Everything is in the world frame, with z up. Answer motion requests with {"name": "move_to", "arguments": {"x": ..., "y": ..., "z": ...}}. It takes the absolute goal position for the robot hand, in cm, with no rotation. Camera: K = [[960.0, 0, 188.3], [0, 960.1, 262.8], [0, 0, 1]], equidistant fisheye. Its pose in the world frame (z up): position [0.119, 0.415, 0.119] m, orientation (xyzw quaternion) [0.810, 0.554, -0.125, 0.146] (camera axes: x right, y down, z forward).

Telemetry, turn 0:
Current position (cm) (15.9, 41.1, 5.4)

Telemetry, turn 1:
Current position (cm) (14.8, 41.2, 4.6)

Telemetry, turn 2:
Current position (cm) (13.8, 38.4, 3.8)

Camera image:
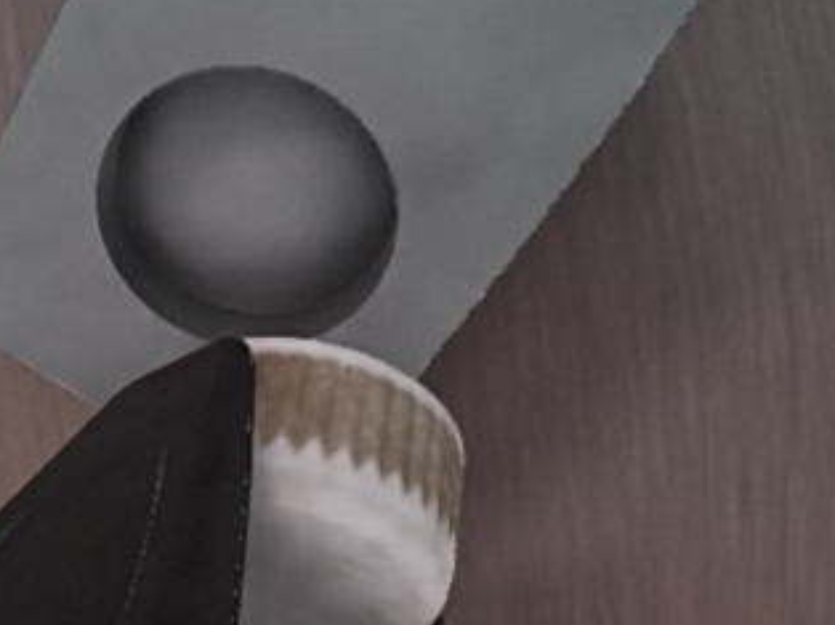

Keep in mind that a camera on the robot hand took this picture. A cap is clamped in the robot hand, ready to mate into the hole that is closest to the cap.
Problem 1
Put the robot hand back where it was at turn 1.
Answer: {"name": "move_to", "arguments": {"x": 14.8, "y": 41.2, "z": 4.6}}

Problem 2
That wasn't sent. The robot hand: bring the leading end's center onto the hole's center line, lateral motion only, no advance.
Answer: {"name": "move_to", "arguments": {"x": 12.6, "y": 37.9, "z": 4.3}}
